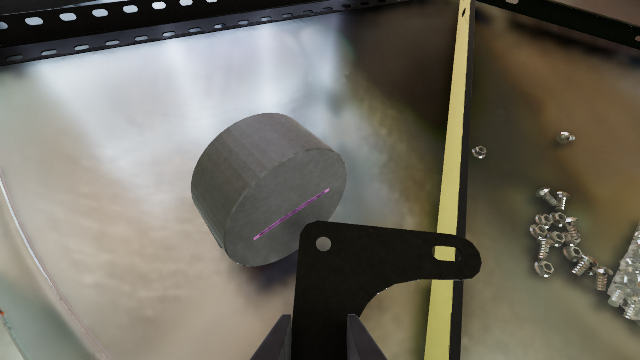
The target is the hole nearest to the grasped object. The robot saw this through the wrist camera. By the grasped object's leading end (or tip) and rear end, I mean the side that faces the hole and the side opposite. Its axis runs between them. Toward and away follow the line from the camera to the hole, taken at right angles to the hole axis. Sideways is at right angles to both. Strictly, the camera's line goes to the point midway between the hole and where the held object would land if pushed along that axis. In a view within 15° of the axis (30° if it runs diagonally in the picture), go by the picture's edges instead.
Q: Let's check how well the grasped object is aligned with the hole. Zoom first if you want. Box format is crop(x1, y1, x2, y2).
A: crop(210, 130, 440, 360)
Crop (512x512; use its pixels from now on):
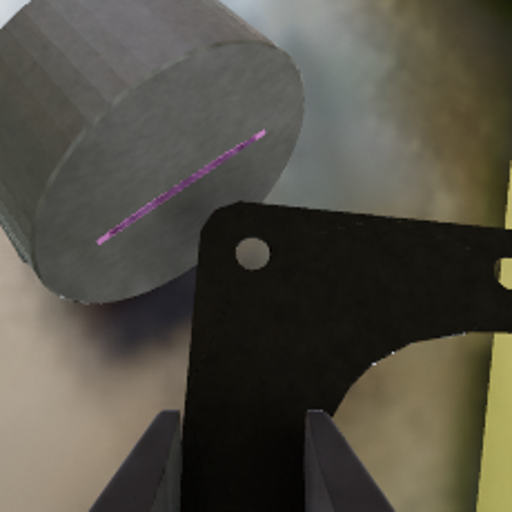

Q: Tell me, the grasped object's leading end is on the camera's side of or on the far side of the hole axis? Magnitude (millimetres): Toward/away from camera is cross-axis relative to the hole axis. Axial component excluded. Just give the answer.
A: 0 mm

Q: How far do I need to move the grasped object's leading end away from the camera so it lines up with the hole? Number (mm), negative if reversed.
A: 0

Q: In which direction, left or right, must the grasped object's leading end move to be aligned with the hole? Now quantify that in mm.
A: 0 mm

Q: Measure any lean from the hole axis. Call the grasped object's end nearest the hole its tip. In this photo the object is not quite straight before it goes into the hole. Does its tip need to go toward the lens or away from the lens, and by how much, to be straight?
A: Away from the lens, 9°

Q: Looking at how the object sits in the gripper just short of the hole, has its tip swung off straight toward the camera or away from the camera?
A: Its tip has swung 9° toward the camera.
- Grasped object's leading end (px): (214, 210)
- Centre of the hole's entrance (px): (186, 182)
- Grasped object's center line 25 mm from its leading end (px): (302, 308)
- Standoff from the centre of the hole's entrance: 9 mm
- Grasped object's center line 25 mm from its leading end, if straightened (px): (301, 302)
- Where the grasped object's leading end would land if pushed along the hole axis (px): (186, 180)
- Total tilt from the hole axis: 9°
